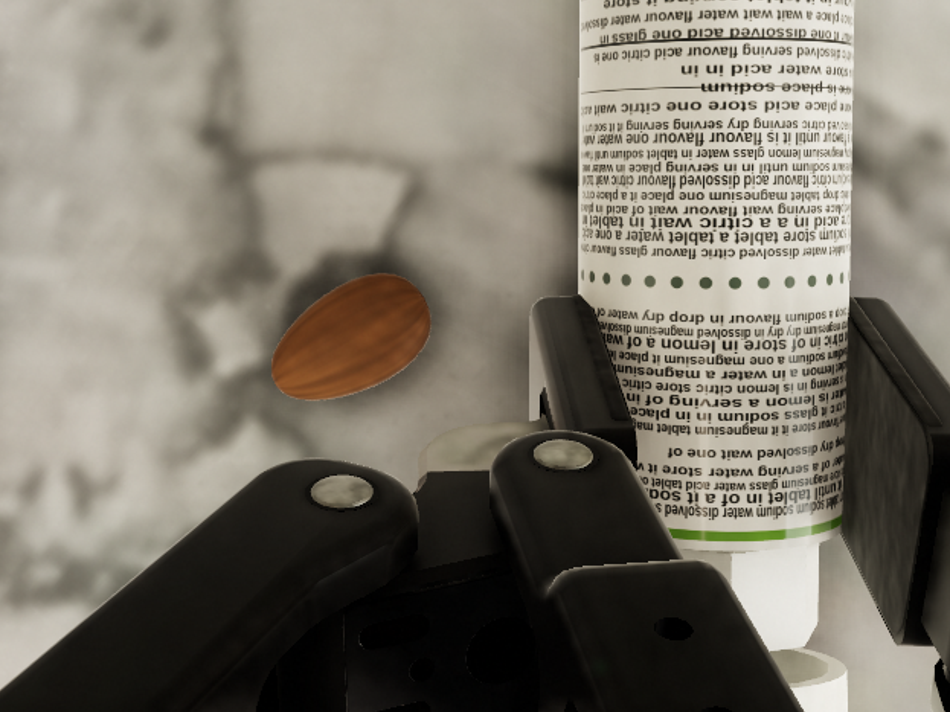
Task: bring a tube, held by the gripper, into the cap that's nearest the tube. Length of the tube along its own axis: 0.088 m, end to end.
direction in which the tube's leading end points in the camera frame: [0.00, 1.00, 0.07]
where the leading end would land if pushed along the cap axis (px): (709,662)
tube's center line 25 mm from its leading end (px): (711,399)
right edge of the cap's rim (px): (830,666)
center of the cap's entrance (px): (712,661)
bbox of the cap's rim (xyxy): [599, 640, 828, 687]
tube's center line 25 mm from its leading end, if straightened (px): (707,396)

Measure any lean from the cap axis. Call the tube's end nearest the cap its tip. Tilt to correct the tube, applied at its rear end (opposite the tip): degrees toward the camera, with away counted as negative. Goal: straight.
-6.8°

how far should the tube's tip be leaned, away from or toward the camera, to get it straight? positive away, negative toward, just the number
-6.8°
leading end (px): (709,623)
